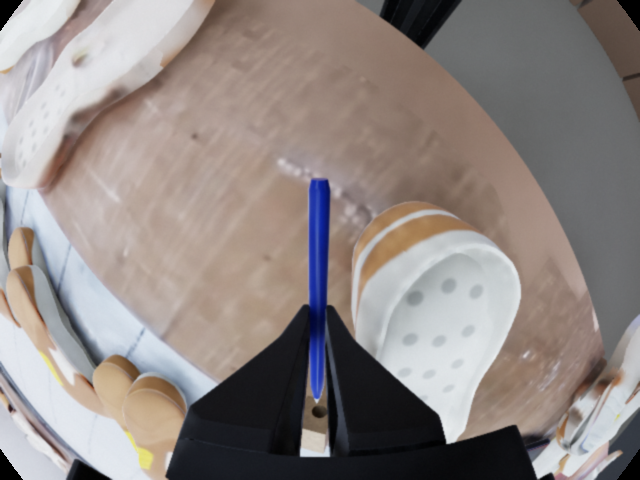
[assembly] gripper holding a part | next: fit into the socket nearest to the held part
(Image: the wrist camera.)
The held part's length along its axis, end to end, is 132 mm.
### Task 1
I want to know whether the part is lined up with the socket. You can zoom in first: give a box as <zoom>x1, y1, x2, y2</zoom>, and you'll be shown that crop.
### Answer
<zoom>260, 350, 360, 450</zoom>
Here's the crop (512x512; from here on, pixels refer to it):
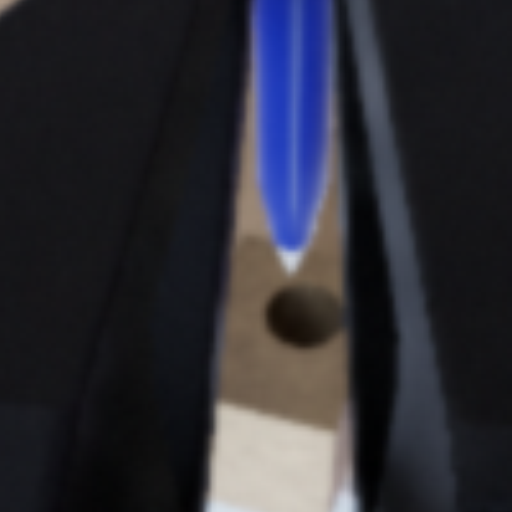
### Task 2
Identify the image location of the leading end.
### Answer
[291, 268]
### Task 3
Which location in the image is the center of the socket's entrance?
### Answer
[304, 315]
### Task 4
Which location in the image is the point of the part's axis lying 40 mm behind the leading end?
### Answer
[294, 67]
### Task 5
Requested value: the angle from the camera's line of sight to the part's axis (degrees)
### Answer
32°
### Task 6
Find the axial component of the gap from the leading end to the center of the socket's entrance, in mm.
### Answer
9.6 mm
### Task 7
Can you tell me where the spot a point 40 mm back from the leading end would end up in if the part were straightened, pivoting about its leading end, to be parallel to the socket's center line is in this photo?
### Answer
[296, 72]
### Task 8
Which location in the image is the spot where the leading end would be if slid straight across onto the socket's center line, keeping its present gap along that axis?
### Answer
[306, 279]
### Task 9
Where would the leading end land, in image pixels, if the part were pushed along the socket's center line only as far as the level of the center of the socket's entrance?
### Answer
[291, 305]
